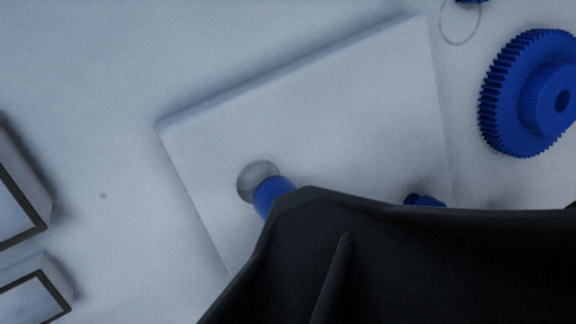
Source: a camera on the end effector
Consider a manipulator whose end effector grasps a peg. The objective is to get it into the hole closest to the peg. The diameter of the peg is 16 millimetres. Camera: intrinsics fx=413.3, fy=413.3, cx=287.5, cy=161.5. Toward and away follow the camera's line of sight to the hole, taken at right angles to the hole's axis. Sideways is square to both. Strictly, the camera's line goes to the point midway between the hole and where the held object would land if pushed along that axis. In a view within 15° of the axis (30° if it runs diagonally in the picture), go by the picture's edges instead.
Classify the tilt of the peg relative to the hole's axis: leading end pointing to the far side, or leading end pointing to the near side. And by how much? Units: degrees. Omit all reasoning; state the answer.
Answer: far side, 3 deg
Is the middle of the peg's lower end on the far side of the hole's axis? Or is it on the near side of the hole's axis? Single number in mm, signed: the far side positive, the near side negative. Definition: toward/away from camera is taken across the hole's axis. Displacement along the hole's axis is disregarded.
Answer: 4
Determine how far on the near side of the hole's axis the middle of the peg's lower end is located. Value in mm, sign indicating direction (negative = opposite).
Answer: -4
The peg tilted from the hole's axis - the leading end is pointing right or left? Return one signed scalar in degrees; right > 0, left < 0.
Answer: 0
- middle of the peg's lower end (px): (274, 197)
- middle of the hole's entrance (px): (259, 182)
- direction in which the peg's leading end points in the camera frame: [-0.37, -0.28, 0.89]
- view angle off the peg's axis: 29 deg
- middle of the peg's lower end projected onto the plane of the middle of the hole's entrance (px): (265, 188)
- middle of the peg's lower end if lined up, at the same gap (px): (267, 191)
